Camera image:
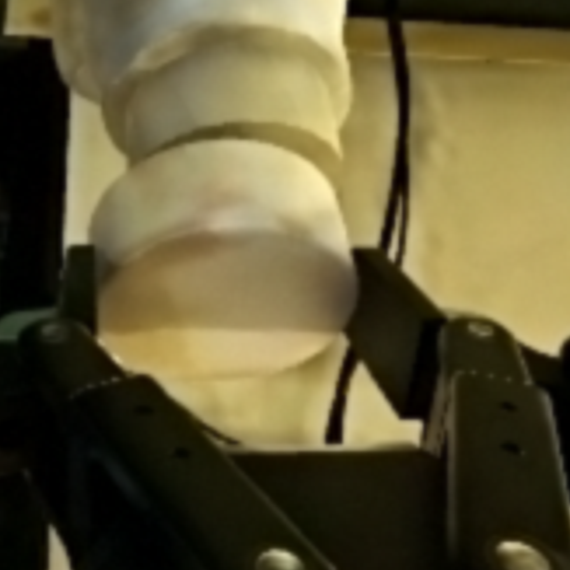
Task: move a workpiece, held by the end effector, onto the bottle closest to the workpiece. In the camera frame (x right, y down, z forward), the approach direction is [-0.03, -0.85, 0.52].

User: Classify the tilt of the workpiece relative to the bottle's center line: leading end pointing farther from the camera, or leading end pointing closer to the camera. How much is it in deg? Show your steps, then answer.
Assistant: Leading end at [212, 229]
20 mm back along its center line: [221, 293]
If it were straight, that would be at [219, 302]
The difference has a component of 7.0 px closer to the camera
At about 1.8 px/mm, that's 7.0 / 1.8 = 3.9 mm
Its back end leans asin(3.9 / 20) = 11° that way, so its leading end points farther from the camera
So: 11 degrees farther
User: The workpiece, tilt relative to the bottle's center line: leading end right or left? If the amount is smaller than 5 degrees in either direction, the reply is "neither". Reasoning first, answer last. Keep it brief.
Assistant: Leading end at [212, 229]
20 mm back along its center line: [221, 293]
If it were straight, that would be at [219, 302]
The difference has a component of 3.6 px right
At about 4.3 px/mm, that's 3.6 / 4.3 = 0.8 mm
Its back end leans asin(0.8 / 20) = 2° that way, so its leading end points left
So: neither
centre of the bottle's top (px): [235, 189]
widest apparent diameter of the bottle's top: 216 px
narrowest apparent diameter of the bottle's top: 117 px
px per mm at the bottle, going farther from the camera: 2.1
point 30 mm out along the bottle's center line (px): [247, 295]
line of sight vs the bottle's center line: 57 degrees
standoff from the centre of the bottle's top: 11.4 mm
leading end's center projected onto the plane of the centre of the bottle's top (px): [208, 191]
